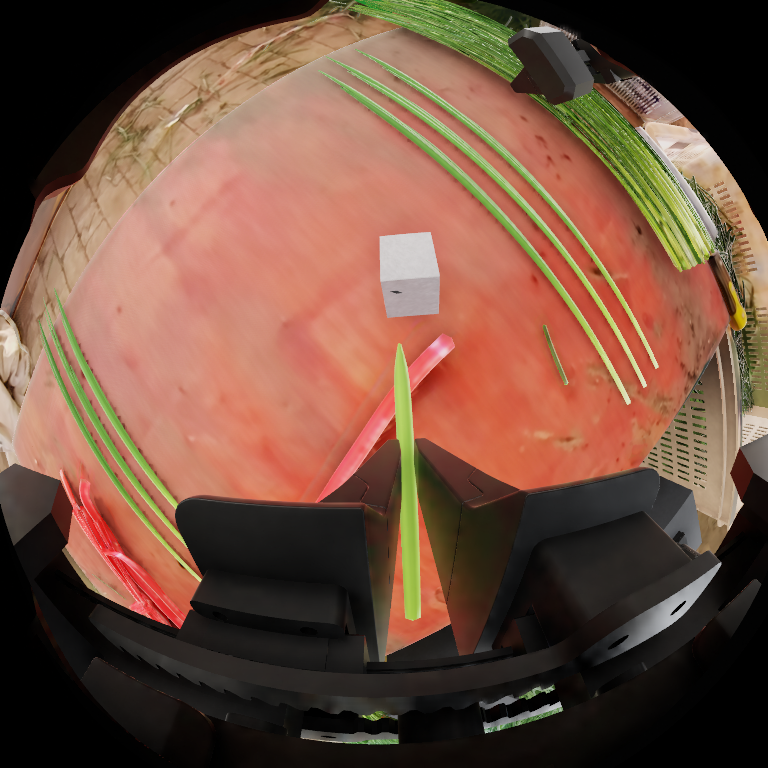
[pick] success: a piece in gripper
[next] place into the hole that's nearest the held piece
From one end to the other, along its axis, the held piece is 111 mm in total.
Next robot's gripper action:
Shift the piece 2.1 mm further from the camera. Then push it straight in.
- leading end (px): (399, 343)
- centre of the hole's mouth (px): (396, 292)
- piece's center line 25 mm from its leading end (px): (402, 394)
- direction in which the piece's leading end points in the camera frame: [-0.03, -0.89, 0.46]
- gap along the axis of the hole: 33.3 mm
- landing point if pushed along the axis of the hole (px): (396, 289)
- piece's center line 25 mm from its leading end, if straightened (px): (402, 394)
